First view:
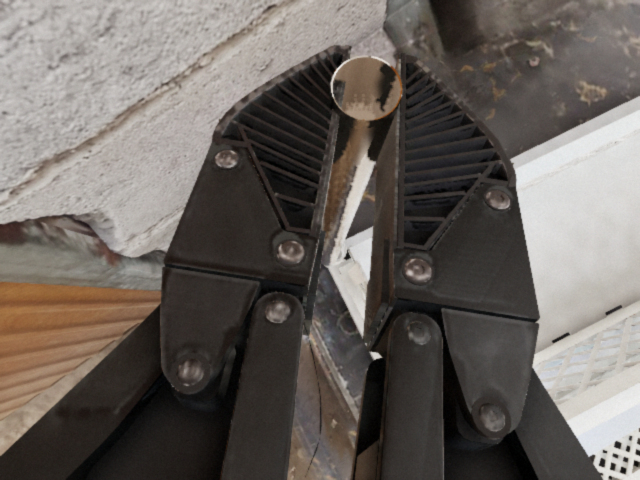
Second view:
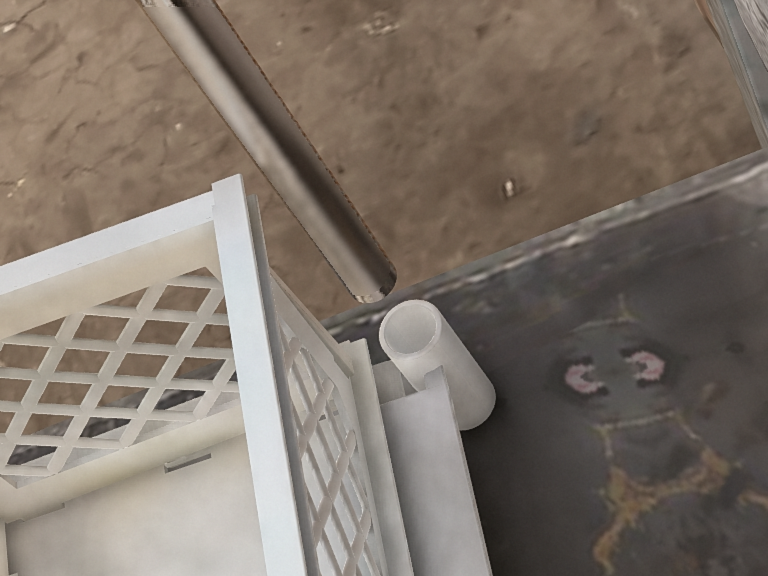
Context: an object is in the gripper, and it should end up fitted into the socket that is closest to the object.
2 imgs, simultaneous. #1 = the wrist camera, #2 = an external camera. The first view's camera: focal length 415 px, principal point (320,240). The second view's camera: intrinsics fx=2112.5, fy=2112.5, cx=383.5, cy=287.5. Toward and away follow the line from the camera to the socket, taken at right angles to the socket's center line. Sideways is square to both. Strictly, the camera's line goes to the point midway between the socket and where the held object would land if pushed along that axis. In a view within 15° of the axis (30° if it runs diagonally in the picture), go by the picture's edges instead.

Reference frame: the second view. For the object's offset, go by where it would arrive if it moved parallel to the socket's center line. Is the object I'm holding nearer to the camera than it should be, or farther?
It's farther than it should be.
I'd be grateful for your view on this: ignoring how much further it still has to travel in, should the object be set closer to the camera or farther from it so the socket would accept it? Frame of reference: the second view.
closer
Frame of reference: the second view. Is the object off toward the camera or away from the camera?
away from the camera
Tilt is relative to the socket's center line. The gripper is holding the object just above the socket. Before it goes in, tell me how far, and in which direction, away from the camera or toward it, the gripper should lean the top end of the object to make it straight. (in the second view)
2 degrees, away from the camera
